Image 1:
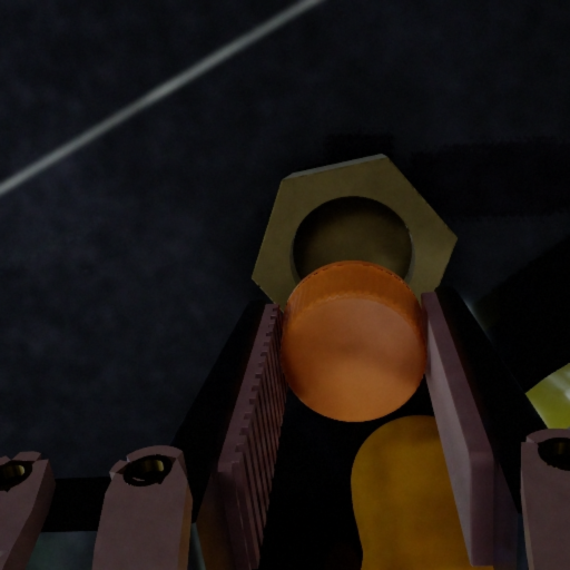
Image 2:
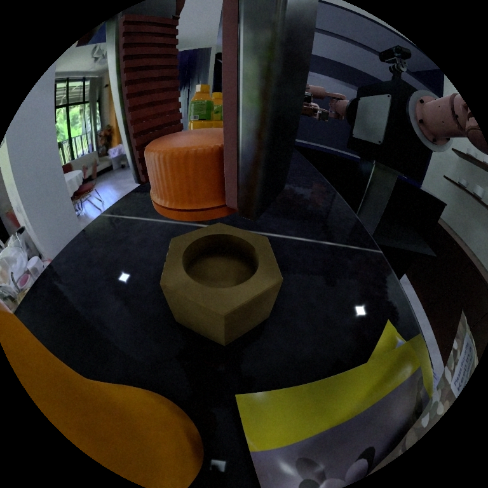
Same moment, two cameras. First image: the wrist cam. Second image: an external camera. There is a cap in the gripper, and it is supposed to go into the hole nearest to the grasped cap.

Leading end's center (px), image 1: (352, 326)
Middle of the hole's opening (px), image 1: (351, 259)
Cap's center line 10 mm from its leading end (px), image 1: (352, 345)
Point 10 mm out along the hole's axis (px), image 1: (351, 266)
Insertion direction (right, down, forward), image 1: [0.11, -0.24, 0.97]
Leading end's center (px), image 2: (203, 190)
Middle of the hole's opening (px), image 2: (220, 256)
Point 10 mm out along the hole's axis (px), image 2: (220, 239)
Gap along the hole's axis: 34.5 mm
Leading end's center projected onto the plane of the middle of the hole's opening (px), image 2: (207, 268)
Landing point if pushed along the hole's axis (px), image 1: (352, 290)

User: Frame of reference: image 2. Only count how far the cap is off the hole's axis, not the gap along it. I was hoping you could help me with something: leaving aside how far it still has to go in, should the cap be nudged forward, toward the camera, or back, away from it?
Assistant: back

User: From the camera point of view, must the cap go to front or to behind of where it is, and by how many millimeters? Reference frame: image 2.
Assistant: To behind, 6.8 mm

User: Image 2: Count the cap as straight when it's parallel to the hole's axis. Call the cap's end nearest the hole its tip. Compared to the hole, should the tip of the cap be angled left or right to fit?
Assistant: Left.

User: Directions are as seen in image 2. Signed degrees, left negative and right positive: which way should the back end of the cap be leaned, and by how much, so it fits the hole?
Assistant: +3.9°

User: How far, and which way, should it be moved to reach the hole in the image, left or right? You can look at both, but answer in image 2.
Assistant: 6.0 mm right

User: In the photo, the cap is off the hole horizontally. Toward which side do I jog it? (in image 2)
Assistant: The right side

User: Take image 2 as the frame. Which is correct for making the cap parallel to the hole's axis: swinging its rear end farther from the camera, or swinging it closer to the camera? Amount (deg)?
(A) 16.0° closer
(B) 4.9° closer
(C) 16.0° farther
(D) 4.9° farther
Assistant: D
